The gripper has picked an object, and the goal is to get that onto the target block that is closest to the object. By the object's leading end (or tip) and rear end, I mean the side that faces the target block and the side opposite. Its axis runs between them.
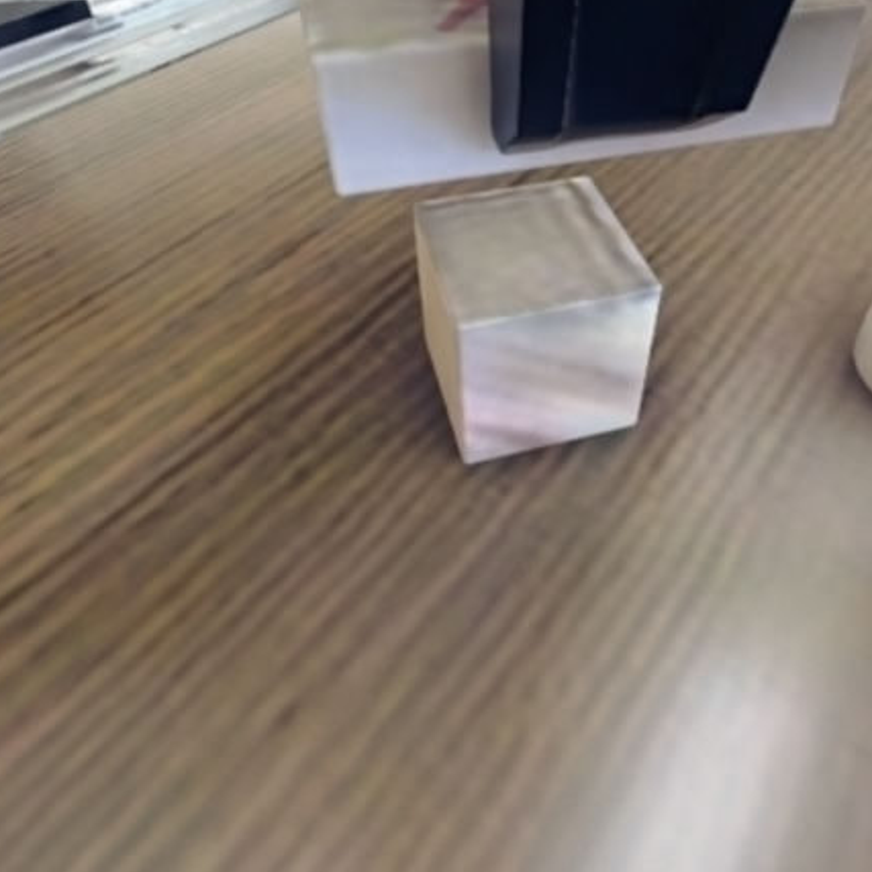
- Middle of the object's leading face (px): (565, 104)
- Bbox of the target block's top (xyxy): [409, 172, 665, 328]
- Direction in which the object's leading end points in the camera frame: [-0.02, 0.74, 0.68]
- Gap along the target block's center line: 19.4 mm
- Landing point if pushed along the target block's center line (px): (558, 229)
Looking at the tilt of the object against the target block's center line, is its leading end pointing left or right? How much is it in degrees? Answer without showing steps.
Right, 1°
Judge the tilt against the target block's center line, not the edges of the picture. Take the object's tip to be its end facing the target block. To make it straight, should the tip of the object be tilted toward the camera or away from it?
The tip should be tilted 2° away from the camera.
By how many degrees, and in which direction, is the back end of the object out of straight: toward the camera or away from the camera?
2°, away from the camera
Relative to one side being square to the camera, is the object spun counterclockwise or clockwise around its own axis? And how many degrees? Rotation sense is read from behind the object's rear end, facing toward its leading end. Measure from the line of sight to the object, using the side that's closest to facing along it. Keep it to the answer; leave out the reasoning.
Counterclockwise, 20°
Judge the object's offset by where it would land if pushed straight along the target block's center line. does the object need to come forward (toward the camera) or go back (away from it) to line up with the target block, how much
forward, 3.0 mm
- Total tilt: 2°
